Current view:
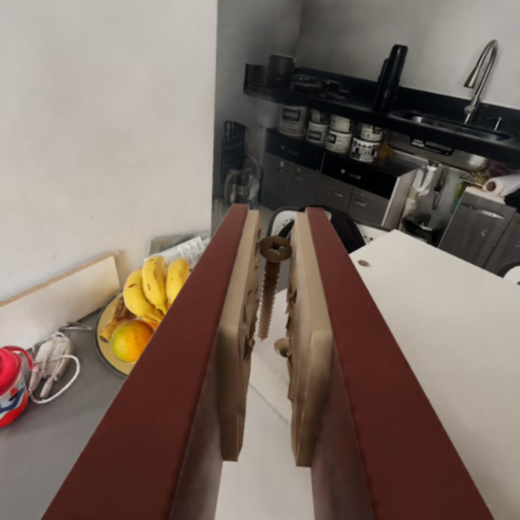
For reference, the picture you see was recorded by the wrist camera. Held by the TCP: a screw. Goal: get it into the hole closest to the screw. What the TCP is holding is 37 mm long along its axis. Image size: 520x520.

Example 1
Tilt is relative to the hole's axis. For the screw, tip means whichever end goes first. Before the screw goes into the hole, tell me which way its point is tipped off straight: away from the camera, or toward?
Away

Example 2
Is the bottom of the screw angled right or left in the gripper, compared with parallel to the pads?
Left

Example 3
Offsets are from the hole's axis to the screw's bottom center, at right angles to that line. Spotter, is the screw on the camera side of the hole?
Yes

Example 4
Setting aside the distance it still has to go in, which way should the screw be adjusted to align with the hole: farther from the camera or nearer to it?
Farther
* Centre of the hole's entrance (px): (286, 347)
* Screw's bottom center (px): (261, 342)
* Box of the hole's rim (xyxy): [275, 339, 297, 356]
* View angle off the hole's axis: 42.6°
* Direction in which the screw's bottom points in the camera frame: [-0.08, 0.71, 0.70]
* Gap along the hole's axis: 3.7 mm
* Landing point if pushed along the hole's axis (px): (260, 351)
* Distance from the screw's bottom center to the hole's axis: 8.2 mm
